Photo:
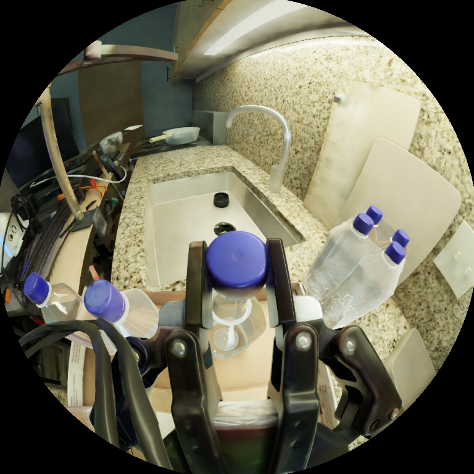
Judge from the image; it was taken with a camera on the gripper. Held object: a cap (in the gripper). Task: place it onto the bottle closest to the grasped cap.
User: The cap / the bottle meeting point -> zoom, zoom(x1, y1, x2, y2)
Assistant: zoom(200, 240, 310, 350)
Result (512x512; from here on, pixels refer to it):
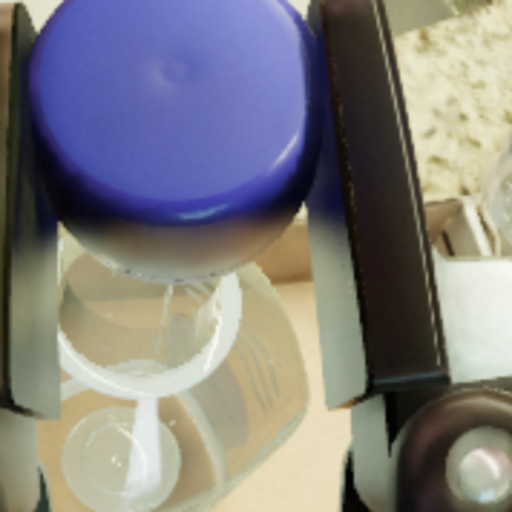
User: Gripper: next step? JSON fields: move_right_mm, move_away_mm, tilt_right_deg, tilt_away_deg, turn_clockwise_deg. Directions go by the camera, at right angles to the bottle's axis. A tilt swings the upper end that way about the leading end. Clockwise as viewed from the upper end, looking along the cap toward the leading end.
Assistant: {"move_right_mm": -2.8, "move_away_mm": -0.2, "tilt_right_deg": 4, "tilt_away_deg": 11, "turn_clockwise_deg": 0}
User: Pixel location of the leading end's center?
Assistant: [176, 161]
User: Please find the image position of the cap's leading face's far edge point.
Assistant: [187, 50]
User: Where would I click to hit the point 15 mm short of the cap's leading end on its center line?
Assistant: [175, 104]
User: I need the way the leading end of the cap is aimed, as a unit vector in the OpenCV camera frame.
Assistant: [0.01, 0.57, 0.82]
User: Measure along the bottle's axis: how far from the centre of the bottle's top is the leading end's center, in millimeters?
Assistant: 24.3 mm
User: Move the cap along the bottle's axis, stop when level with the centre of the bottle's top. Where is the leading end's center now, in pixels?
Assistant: [163, 252]
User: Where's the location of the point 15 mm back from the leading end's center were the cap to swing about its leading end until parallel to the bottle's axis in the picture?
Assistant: [188, 81]
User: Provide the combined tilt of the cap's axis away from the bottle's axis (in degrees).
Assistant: 11
